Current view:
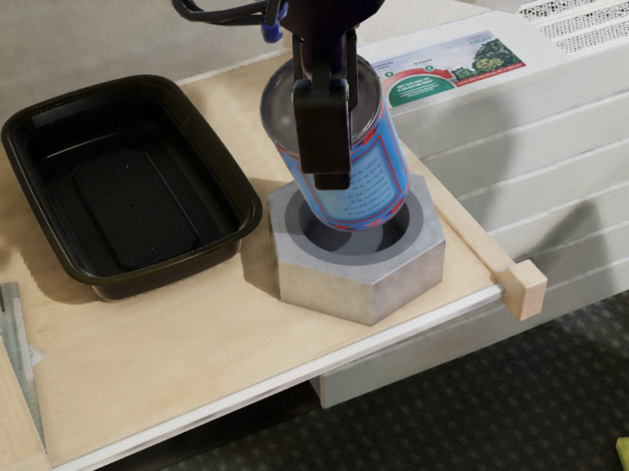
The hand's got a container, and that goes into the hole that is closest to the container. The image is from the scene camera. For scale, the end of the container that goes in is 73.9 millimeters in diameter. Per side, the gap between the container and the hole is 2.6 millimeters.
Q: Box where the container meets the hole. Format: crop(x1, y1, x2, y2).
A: crop(220, 100, 450, 330)
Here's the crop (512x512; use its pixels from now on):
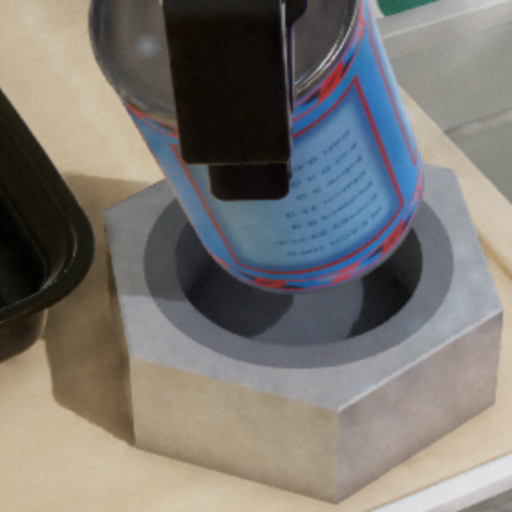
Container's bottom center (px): (307, 188)
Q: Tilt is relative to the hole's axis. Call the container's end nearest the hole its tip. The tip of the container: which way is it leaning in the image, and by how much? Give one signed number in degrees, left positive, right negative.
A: -12°
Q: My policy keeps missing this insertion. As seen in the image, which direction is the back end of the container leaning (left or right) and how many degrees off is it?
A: Left, 12 degrees
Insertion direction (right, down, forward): [0.02, 0.71, 0.70]
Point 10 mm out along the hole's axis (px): (298, 235)
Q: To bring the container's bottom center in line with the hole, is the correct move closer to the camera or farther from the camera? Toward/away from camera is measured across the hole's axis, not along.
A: Closer
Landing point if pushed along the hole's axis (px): (306, 249)
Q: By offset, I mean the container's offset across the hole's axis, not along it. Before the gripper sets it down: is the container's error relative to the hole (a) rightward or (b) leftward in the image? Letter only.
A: a
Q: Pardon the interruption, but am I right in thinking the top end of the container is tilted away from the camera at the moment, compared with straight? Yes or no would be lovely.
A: No
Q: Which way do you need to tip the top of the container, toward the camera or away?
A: away
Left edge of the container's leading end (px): (192, 198)
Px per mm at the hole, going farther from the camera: 2.1
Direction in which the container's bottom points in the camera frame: [0.24, 0.40, 0.88]
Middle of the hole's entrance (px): (298, 257)
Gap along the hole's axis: 26.1 mm
